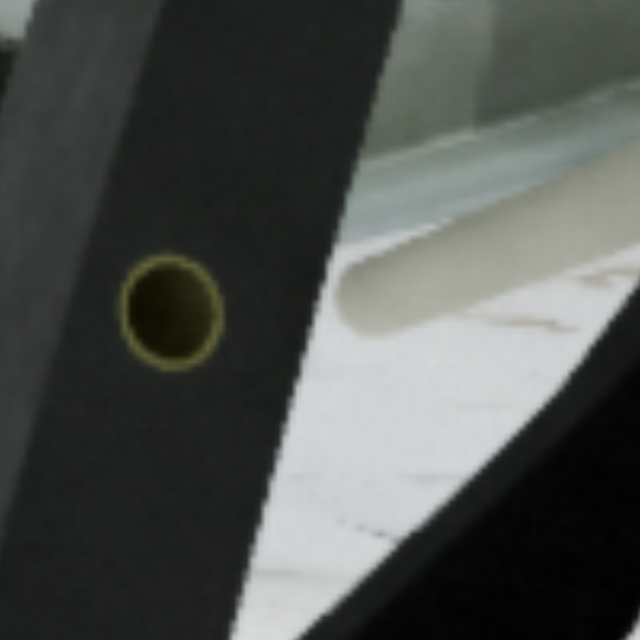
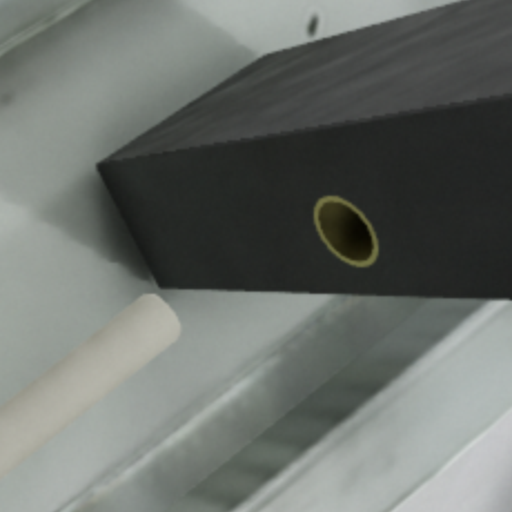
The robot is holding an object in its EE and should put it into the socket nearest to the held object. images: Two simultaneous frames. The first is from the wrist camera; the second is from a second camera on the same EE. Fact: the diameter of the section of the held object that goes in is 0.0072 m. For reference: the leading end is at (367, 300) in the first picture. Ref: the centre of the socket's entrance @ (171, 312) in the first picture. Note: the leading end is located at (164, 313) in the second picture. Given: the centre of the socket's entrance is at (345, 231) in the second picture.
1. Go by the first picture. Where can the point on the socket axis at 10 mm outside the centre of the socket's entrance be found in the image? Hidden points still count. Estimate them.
(215, 303)
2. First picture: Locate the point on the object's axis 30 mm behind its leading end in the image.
(541, 231)
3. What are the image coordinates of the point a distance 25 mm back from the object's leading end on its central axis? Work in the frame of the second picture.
(14, 431)
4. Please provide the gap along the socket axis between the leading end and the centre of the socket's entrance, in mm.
29.7 mm
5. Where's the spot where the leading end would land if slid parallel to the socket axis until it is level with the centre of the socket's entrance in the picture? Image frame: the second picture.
(326, 197)
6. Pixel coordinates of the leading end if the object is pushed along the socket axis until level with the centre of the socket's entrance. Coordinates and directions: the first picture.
(220, 326)
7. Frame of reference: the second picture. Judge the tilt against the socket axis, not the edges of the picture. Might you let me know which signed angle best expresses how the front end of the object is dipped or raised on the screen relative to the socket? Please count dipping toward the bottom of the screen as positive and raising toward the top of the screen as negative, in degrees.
-2°
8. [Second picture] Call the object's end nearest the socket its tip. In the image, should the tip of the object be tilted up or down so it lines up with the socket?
down
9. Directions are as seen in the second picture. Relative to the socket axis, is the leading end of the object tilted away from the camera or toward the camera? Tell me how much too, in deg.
toward, 5 deg
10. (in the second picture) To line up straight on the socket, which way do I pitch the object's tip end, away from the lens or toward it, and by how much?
Away from the lens, 5°
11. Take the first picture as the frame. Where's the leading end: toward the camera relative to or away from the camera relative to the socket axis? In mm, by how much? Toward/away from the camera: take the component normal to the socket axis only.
away, 5.0 mm
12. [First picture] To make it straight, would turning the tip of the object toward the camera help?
Yes
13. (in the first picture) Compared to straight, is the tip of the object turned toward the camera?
No
